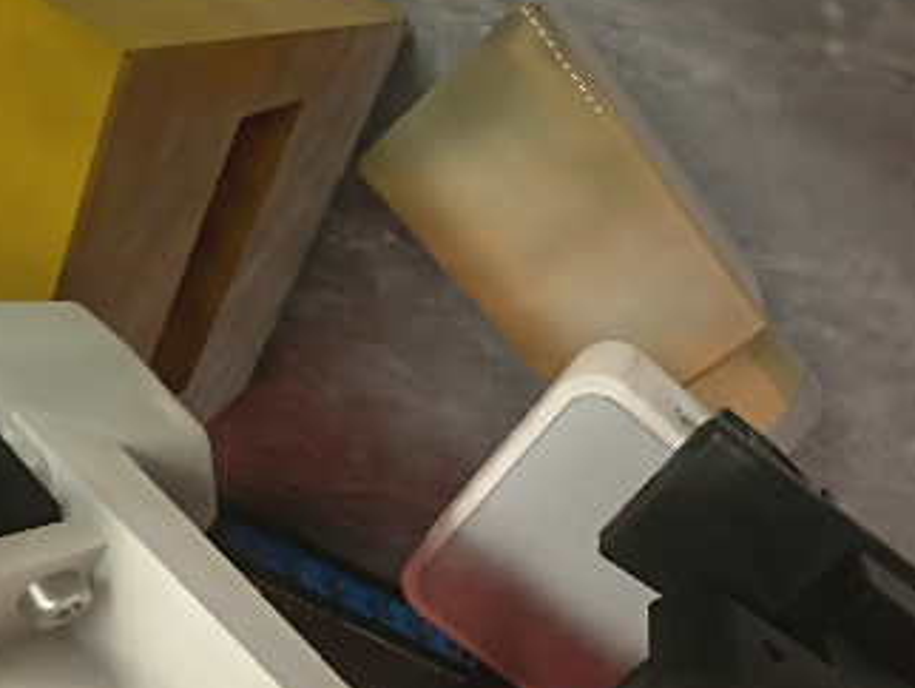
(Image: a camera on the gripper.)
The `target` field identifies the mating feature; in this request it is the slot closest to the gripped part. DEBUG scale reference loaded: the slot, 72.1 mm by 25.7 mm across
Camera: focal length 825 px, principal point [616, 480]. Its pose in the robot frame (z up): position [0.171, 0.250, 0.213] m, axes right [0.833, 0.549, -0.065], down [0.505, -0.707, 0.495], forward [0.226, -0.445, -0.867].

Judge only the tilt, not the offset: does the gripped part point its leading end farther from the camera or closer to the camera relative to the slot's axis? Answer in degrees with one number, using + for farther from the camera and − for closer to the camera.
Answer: 2
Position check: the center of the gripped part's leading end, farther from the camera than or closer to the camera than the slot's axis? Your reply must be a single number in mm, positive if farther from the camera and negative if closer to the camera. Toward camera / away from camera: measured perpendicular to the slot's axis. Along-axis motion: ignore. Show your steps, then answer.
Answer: Leading end at [492, 459], slot at [209, 276]
Gap along the axis ≈ 63.9 mm
Pushed straight in, it lands at [195, 284]
Its miss has a component of 7.2 px closer to the camera
Scale that way ≈ 1.66 px/mm
Offset = 7.2 / 1.66 = 4.3 mm
Answer: -4.3
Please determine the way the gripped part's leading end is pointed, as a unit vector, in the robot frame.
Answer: [-0.99, 0.10, -0.11]
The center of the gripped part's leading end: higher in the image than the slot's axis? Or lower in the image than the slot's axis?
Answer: lower
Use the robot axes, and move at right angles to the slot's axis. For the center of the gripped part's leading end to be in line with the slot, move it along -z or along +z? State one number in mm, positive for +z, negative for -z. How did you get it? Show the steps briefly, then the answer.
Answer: Move down in the image ≈ -2.6 mm, along [0.00, -0.87, 0.50]
Move farther from the camera ≈ 4.3 mm, along [0.00, -0.50, -0.87]
z: -2.6 × 0.5 + 4.3 × -0.87 = -5.0 mm
Answer: -5.0
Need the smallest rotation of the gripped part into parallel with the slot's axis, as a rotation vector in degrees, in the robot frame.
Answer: [0, 6, 6]
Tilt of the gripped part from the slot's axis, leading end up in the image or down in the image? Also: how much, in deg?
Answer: 8° up
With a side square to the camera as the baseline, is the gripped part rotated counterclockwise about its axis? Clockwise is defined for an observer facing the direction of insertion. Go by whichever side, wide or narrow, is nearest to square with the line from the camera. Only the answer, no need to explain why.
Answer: yes
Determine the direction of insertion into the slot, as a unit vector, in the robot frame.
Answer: [-1.00, 0.00, 0.00]
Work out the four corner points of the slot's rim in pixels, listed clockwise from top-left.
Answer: [240, 116], [305, 98], [187, 388], [119, 442]
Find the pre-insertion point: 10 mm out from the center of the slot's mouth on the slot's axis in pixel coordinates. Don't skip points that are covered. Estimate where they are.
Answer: [257, 305]
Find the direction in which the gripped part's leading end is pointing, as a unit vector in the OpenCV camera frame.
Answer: [-0.76, -0.62, -0.18]
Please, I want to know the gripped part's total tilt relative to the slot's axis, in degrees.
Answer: 8
